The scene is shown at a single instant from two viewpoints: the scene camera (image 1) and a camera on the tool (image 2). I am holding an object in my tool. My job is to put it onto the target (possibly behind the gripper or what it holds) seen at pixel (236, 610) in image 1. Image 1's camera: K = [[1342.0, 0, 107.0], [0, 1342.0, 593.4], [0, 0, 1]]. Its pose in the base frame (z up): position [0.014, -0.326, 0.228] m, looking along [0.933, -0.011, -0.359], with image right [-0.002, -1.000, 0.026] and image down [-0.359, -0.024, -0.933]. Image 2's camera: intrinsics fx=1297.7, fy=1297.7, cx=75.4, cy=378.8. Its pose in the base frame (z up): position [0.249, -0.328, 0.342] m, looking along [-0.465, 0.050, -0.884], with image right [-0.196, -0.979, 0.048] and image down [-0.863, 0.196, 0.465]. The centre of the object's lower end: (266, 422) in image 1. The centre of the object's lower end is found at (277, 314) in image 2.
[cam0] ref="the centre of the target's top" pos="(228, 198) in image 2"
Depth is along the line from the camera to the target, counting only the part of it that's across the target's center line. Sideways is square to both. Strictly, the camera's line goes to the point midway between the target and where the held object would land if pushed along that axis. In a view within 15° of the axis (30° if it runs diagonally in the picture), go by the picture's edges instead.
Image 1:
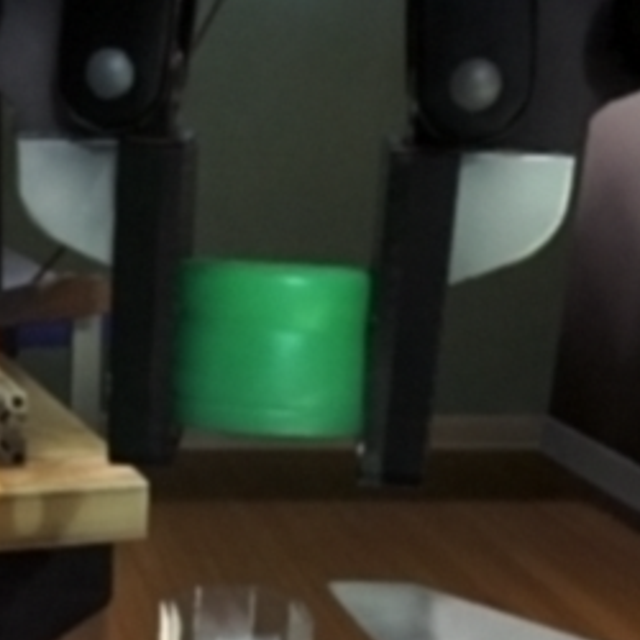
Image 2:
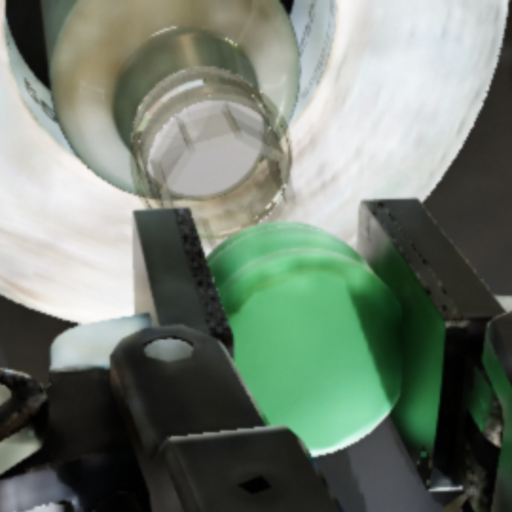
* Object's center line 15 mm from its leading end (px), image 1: (276, 295)
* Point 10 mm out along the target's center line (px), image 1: (241, 539)
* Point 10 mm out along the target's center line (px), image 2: (239, 223)
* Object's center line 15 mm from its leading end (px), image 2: (301, 353)
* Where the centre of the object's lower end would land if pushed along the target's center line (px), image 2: (243, 237)
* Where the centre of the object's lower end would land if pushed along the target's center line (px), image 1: (251, 629)
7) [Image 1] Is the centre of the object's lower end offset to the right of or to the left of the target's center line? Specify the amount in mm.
Right, 2.1 mm
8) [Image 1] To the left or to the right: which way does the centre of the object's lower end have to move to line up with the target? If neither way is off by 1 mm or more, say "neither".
Left
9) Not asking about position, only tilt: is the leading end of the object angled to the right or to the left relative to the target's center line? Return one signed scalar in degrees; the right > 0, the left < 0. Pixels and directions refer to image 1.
-1
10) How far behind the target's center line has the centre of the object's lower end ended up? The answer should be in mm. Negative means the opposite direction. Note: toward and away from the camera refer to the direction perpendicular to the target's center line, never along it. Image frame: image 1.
-6.3
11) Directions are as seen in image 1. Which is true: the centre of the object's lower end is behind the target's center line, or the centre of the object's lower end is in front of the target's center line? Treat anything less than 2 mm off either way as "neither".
In front
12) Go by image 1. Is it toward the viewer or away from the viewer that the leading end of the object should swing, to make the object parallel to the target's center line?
Away
